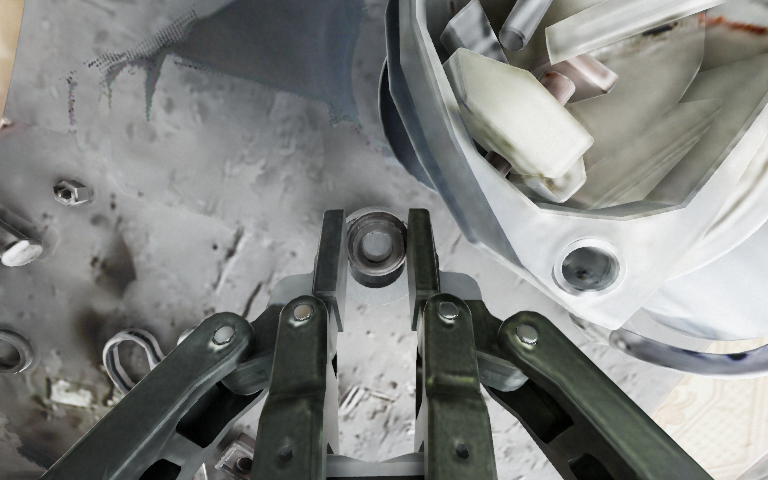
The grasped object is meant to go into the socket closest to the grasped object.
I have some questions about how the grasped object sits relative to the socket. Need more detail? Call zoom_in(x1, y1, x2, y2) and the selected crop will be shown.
zoom_in(270, 160, 440, 330)
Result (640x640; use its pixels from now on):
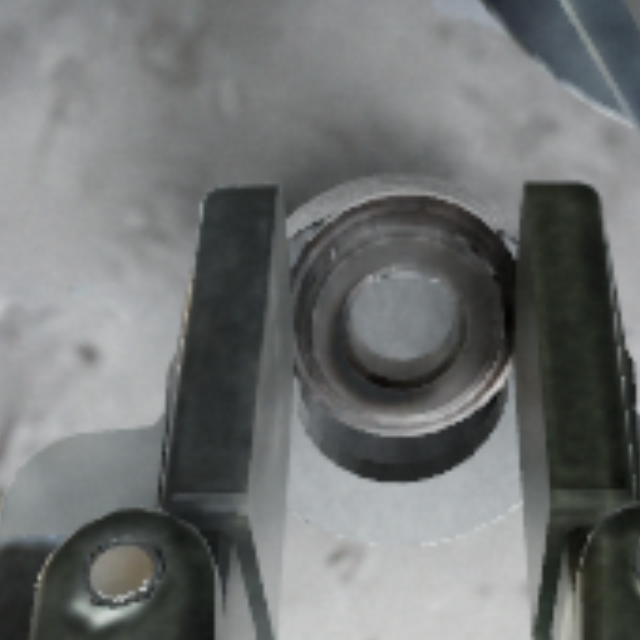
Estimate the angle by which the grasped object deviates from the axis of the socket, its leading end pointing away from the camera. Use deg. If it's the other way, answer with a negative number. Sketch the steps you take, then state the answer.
If it were straight, the grasped object would be seen about 16° from end-on
It's seen about 11° from end-on
Its rear end leans 16 - 11 = 5° towards the camera, so its leading end points away from the camera
Answer: 5
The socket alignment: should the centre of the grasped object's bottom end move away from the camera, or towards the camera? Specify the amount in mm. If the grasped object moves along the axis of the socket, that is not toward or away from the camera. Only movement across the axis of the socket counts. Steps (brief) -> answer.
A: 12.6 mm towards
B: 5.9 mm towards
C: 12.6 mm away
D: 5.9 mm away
Leading end at (403, 307), socket at (401, 382)
Gap along the axis ≈ 12.2 mm
Pushed straight in, it lands at (403, 279)
Its miss has a component of 102.9 px towards the camera
Scale that way ≈ 8.14 px/mm
Offset = 102.9 / 8.14 = 12.6 mm
Answer: C
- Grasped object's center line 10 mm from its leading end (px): (403, 326)
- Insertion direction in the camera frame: [-0.02, -0.26, 0.96]
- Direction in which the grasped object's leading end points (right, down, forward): [-0.02, -0.18, 0.98]
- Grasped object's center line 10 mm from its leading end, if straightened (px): (404, 334)
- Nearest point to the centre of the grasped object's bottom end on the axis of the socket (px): (401, 419)
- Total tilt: 5°
